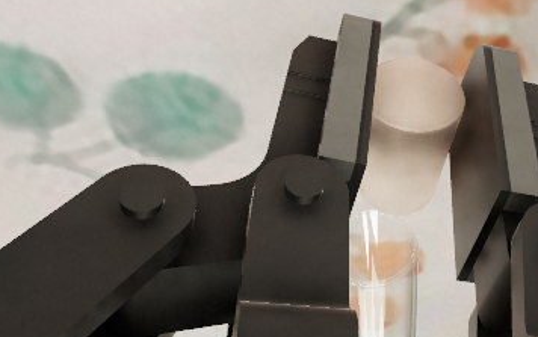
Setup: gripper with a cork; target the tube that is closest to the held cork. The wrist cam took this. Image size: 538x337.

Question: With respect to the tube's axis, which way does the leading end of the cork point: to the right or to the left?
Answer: Left

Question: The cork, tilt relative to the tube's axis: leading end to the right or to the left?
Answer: Left

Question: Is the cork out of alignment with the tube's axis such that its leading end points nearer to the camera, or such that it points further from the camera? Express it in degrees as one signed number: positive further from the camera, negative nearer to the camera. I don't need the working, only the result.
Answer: 6

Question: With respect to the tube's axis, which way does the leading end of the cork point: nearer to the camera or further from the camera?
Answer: Further

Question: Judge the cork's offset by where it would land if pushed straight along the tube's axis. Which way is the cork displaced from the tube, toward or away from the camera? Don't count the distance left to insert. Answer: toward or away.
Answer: away

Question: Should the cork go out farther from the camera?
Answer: No
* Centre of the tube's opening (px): (371, 244)
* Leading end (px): (396, 184)
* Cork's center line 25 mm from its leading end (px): (412, 100)
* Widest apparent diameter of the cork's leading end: 78 px
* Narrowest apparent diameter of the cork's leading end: 62 px
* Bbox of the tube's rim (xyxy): [328, 212, 413, 279]
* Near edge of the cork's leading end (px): (396, 217)
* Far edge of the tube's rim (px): (371, 212)
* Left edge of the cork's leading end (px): (356, 182)
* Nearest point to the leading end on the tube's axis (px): (370, 212)
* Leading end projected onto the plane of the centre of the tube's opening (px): (395, 216)
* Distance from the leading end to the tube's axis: 9.0 mm
